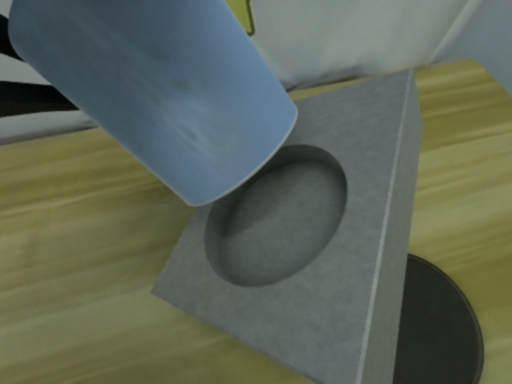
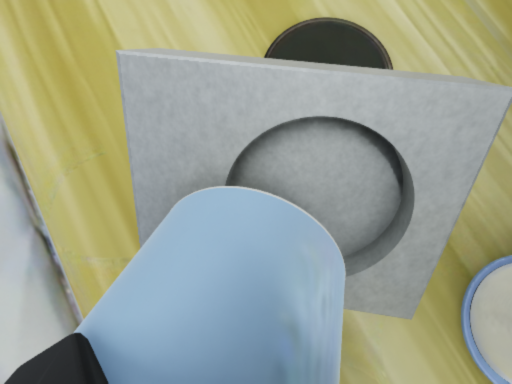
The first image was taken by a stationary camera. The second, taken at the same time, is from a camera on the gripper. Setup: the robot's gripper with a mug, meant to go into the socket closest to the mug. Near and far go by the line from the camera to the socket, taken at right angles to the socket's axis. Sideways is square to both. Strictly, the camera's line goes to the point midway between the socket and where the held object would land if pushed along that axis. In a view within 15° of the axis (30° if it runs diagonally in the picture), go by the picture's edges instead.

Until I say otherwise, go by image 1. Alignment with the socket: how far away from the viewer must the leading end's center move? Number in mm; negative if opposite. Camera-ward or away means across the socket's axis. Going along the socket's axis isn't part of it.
-32
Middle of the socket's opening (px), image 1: (265, 205)
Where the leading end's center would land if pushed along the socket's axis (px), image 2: (254, 241)
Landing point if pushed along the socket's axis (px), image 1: (252, 168)
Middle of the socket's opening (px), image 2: (314, 209)
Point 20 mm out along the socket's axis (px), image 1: (243, 182)
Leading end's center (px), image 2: (249, 261)

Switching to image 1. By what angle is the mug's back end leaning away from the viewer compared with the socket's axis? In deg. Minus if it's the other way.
12
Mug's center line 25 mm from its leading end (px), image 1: (207, 118)
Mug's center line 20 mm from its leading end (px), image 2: (234, 300)
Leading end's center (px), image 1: (237, 152)
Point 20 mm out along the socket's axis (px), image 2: (316, 235)

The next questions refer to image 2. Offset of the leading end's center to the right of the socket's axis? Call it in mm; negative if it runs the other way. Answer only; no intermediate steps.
-26

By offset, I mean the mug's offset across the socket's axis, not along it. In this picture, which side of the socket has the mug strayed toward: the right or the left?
It has strayed toward the left.

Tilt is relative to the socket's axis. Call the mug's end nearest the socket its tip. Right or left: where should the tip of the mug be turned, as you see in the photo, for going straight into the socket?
left

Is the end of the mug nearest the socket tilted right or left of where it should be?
right
